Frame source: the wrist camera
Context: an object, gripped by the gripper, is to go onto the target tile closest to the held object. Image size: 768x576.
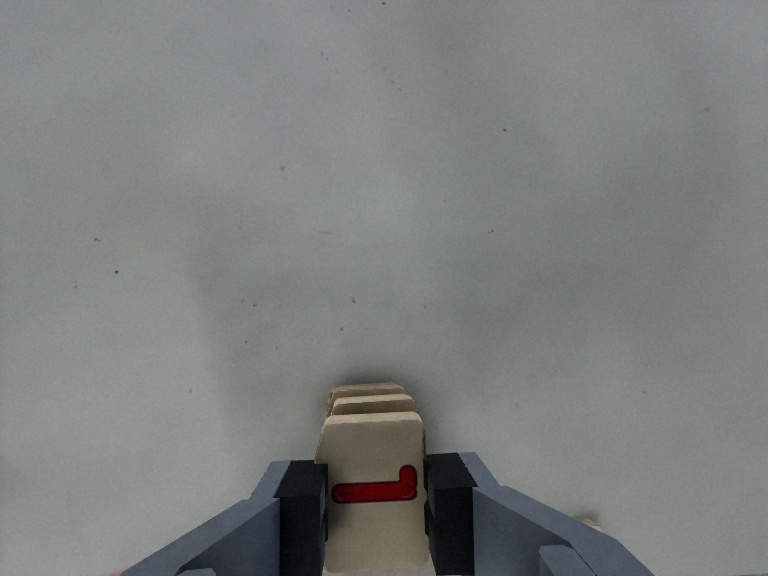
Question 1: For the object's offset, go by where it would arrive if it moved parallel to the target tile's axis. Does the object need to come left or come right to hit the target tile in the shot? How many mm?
Right, 1.8 mm
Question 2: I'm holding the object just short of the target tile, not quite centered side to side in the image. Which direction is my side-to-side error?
Leftward.
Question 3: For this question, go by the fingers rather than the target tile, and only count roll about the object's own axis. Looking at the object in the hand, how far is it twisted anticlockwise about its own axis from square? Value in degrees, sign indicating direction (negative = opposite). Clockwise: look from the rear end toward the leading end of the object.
1
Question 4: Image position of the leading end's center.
[371, 481]
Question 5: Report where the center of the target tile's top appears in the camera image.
[374, 463]
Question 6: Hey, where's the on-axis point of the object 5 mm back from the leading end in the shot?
[371, 492]
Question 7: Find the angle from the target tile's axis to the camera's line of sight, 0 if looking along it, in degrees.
25
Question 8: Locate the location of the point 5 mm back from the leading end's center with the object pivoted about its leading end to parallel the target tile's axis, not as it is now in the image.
[373, 491]
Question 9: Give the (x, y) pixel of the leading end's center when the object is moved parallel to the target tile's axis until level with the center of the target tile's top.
[368, 465]
